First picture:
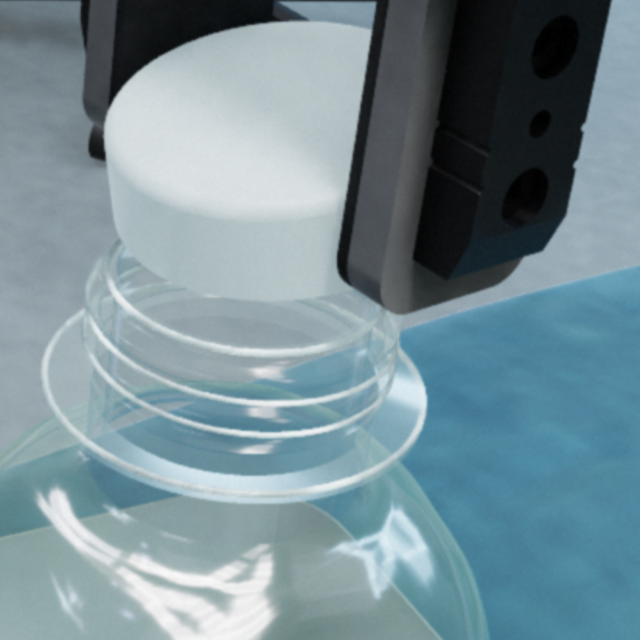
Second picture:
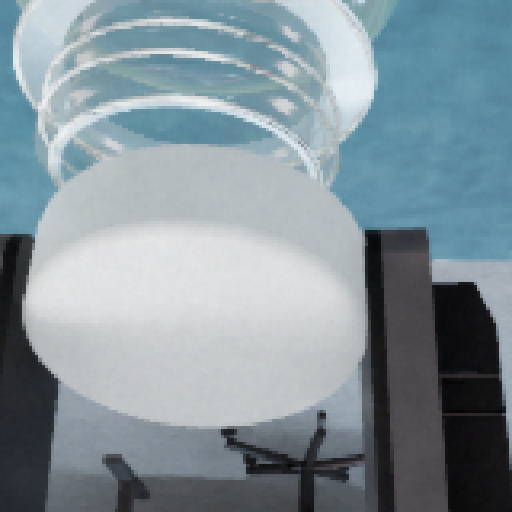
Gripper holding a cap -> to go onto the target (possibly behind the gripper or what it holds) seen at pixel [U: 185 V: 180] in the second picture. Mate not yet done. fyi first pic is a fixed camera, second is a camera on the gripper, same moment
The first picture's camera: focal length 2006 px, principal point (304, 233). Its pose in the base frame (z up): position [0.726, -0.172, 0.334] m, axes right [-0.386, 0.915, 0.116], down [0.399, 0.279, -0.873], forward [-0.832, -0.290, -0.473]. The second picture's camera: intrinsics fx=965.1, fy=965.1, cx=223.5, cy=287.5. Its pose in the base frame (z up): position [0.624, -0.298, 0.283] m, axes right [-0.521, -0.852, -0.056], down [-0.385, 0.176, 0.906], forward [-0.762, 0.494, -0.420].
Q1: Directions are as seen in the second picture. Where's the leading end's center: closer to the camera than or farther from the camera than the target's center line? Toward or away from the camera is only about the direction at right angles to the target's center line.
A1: Farther
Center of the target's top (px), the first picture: (247, 274)
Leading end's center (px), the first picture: (287, 194)
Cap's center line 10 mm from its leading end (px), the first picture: (280, 119)

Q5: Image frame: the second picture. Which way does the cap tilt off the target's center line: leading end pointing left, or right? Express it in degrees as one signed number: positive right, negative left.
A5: 1
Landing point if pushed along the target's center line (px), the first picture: (280, 254)

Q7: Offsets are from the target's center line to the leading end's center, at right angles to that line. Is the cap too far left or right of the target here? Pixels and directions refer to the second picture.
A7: right
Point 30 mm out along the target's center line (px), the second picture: (164, 429)
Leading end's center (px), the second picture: (201, 263)

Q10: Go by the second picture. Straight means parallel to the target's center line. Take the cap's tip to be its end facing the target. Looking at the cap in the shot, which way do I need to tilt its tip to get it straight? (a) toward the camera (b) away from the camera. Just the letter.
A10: a

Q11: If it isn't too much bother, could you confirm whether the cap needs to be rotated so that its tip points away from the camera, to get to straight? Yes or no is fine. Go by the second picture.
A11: No
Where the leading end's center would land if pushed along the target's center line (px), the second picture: (205, 207)
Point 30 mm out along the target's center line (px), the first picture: (277, 25)
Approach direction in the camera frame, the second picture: [0.06, -0.91, 0.42]

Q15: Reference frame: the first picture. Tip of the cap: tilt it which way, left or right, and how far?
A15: 10° to the left

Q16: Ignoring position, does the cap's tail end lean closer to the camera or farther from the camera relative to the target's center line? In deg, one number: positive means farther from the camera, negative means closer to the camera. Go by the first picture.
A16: -8

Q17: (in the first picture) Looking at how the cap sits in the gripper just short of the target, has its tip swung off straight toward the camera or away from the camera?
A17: Its tip has swung 8° away from the camera.

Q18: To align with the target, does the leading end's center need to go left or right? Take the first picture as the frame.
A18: Left

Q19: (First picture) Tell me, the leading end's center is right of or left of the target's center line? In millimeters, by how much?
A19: 3 mm right
